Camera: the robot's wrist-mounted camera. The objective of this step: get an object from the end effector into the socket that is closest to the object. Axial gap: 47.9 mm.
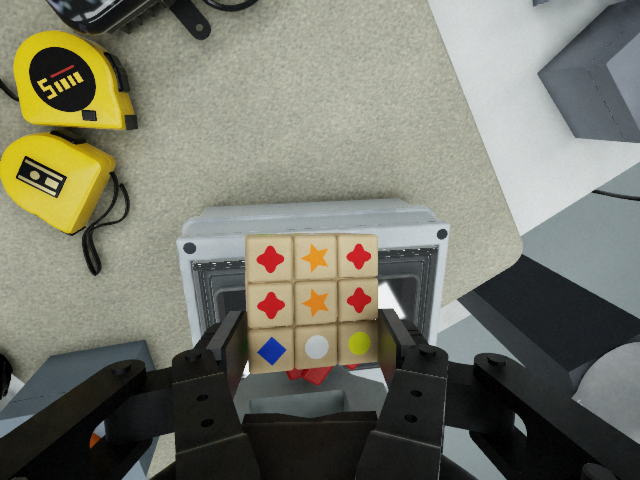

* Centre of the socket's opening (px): (302, 435)
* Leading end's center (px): (305, 347)
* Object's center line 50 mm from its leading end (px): (303, 242)
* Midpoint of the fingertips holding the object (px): (312, 333)
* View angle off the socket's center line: 41°
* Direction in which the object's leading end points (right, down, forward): [0.01, 1.00, 0.04]
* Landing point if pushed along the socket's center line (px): (306, 424)
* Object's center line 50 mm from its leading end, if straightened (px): (302, 249)
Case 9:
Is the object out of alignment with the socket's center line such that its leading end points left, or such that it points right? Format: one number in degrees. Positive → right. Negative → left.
-1
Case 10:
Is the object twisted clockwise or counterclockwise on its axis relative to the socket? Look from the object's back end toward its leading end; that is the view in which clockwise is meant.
Counterclockwise
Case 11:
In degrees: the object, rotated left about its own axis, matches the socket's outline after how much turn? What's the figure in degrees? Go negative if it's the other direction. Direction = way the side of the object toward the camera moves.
5
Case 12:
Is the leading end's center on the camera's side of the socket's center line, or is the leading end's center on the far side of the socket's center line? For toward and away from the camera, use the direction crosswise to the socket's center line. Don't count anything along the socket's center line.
Far side
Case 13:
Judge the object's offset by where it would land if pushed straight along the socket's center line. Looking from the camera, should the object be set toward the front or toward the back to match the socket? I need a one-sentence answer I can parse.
It should be set toward the front.
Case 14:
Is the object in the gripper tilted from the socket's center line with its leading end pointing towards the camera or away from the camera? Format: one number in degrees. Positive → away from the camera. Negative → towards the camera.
-18
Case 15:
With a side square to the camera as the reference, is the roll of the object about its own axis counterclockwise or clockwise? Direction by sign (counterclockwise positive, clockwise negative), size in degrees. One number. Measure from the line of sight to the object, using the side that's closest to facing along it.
10
